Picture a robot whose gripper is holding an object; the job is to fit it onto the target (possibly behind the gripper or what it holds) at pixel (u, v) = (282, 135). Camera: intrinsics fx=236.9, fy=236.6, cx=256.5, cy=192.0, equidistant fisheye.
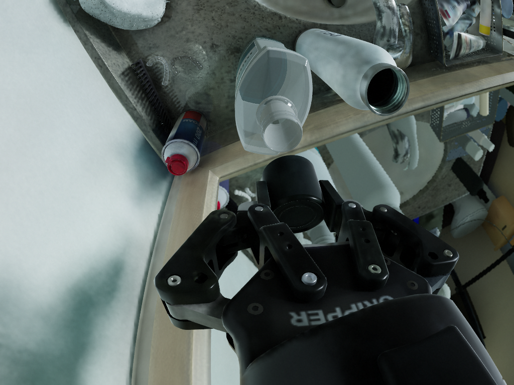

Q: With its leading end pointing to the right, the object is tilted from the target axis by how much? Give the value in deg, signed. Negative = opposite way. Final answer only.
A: 2.4
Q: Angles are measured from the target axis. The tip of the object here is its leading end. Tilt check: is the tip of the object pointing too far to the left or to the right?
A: right
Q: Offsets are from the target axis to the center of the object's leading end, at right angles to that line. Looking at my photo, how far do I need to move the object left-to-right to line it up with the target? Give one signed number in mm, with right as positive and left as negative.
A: +4 mm
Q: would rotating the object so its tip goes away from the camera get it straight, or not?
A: yes
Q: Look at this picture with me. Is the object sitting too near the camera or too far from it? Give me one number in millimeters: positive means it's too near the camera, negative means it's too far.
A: -16 mm
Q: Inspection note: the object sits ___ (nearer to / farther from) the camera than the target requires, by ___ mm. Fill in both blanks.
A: Farther from, 16 mm
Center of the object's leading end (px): [288, 175]
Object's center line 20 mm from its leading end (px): [292, 194]
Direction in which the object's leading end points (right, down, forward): [-0.05, -0.74, 0.68]
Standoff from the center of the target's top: 33 mm
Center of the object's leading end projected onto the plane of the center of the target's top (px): [282, 152]
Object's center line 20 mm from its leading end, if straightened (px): [293, 192]
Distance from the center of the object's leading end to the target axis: 17 mm
